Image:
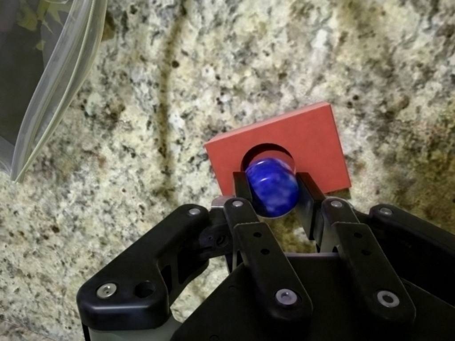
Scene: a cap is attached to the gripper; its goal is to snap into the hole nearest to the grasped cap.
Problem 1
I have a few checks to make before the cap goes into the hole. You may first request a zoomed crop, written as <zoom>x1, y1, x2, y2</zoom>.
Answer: <zoom>200, 110, 330, 240</zoom>
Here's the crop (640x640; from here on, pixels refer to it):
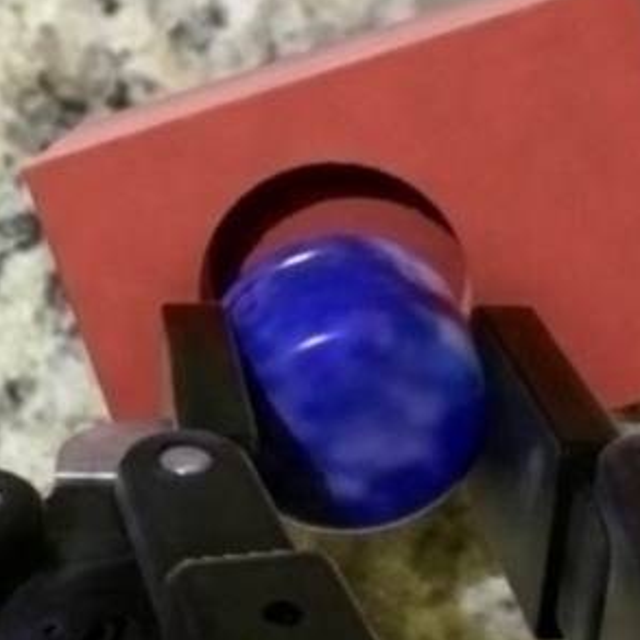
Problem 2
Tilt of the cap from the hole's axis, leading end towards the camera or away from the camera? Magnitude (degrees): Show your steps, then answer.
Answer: Leading end at (334, 345)
10 mm back along its center line: (346, 392)
If it were straight, that would be at (330, 371)
The difference has a component of 19.5 px away from the camera
At about 8.25 px/mm, that's 19.5 / 8.25 = 2.4 mm
Its rear end leans asin(2.4 / 10) = 14° that way, so its leading end points towards the camera
So: towards, 14°
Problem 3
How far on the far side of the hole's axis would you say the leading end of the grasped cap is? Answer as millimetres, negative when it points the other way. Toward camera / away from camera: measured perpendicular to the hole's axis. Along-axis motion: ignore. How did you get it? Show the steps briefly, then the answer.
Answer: Leading end at (334, 345), hole at (332, 295)
Gap along the axis ≈ 9.9 mm
Pushed straight in, it lands at (337, 321)
Its miss has a component of 25.2 px away from the camera
Scale that way ≈ 7.55 px/mm
Offset = 25.2 / 7.55 = 3.3 mm
So: 3.3
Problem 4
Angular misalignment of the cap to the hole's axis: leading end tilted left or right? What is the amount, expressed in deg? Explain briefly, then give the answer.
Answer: Leading end at (334, 345)
10 mm back along its center line: (346, 392)
If it were straight, that would be at (330, 371)
The difference has a component of 18.6 px right
At about 8.82 px/mm, that's 18.6 / 8.82 = 2.1 mm
Its rear end leans asin(2.1 / 10) = 12° that way, so its leading end points left
So: left, 12°
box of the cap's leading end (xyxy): [207, 233, 462, 447]
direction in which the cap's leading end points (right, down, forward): [-0.02, -0.51, 0.86]
